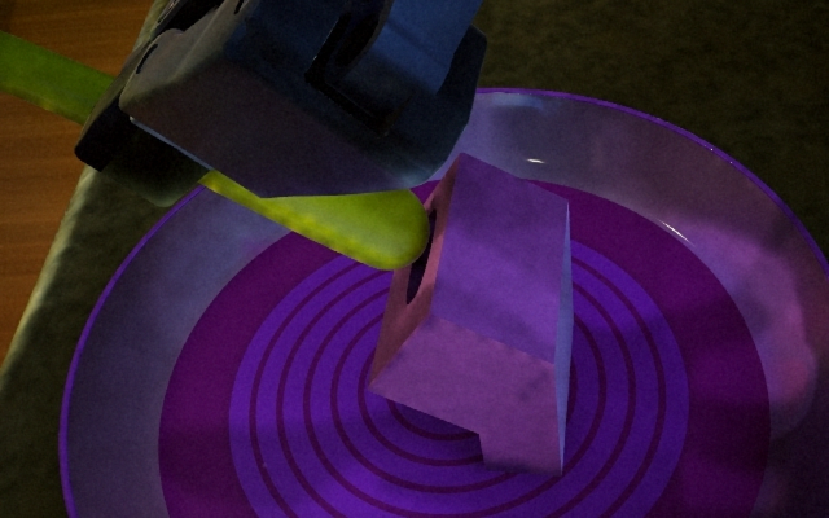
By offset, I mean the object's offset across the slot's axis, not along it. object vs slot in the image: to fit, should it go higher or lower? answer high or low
low
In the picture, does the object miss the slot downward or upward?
It misses upward in the picture.
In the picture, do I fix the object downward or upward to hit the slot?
Fix it downward in the picture.
